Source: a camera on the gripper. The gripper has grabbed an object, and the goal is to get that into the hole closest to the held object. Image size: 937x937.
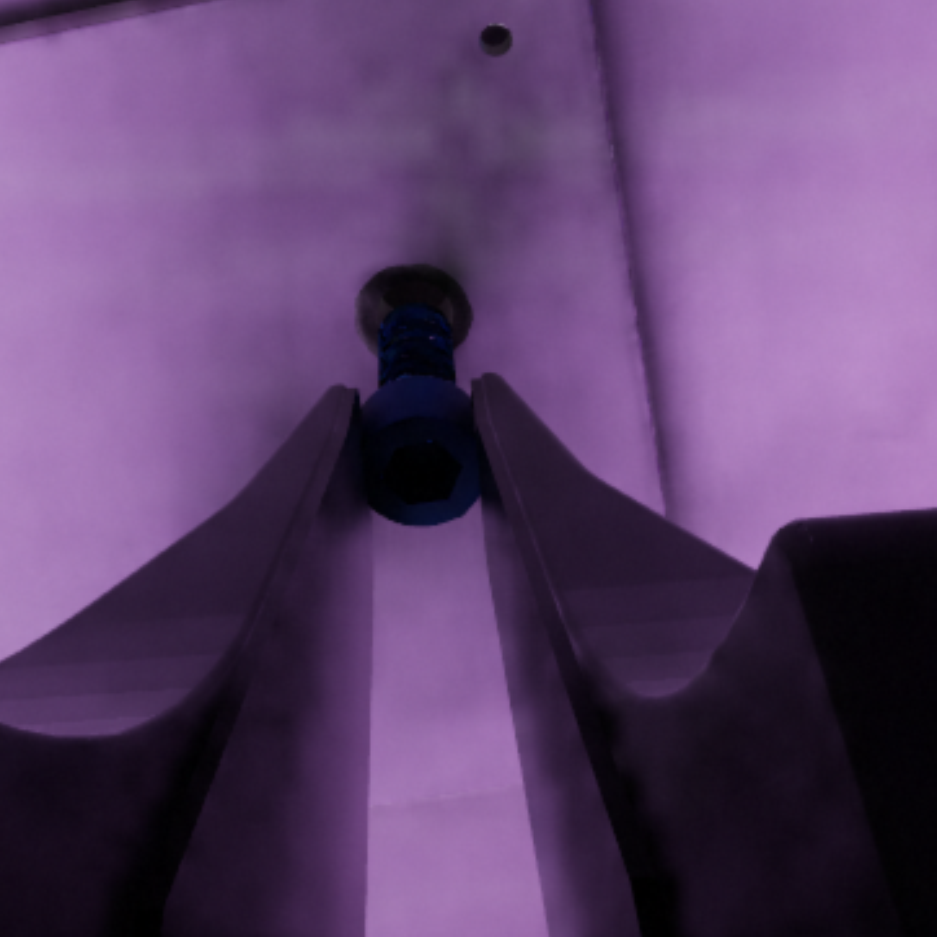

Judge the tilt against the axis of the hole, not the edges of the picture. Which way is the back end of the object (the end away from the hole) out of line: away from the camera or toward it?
Away from the camera

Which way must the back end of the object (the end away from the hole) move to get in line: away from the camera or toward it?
Toward it

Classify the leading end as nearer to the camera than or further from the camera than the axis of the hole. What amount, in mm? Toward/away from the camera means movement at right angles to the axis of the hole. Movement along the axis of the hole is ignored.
0 mm

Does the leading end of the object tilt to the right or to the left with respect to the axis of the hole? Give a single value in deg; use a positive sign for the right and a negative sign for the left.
-1

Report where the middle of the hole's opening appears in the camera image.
[414, 316]

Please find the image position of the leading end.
[414, 333]

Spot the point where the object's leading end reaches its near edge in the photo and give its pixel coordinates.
[414, 300]

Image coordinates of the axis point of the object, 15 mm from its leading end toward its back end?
[418, 401]

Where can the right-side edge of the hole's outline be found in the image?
[454, 315]

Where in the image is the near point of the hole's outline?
[414, 280]

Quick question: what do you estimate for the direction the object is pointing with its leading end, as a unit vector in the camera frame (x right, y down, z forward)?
[0.00, -0.46, 0.89]

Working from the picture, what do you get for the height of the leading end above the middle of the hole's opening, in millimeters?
4

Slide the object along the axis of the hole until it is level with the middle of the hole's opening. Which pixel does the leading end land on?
[414, 318]
